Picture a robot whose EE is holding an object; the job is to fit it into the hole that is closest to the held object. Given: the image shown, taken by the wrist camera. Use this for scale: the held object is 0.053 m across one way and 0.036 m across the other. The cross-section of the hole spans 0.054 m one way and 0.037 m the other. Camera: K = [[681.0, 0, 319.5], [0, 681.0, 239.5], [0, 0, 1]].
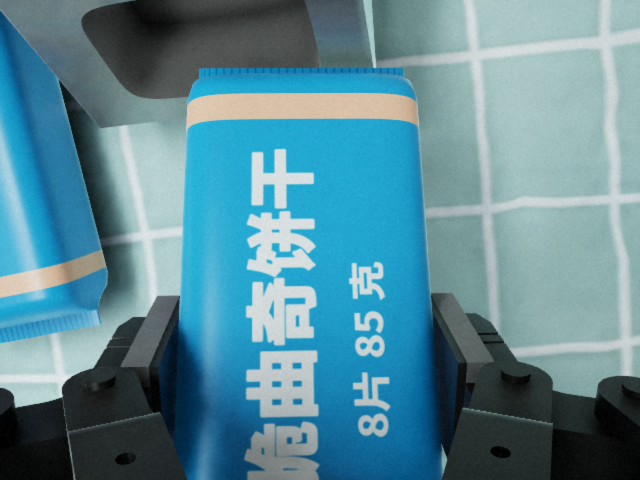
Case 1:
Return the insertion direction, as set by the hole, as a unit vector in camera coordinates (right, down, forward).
[-0.02, -0.92, 0.40]
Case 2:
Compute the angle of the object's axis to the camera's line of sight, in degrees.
59°
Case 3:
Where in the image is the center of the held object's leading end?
[301, 68]
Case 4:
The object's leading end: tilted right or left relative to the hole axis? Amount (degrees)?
left, 1°
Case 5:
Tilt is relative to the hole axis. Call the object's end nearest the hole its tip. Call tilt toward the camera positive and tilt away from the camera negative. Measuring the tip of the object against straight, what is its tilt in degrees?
+7°
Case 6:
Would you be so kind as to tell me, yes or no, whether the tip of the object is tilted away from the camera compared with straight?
No
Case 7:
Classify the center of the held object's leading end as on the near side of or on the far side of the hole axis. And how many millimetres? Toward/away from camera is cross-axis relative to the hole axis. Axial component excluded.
far side, 1.0 mm
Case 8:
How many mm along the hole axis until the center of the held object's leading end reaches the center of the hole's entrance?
4.2 mm
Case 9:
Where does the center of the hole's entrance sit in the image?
[206, 47]
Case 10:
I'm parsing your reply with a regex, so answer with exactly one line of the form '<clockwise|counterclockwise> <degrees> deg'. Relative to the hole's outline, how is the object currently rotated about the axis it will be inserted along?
clockwise 11 deg
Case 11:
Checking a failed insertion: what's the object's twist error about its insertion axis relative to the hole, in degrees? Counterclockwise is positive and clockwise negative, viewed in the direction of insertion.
-11°
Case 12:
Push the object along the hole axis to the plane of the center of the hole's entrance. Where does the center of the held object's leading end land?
[301, 55]
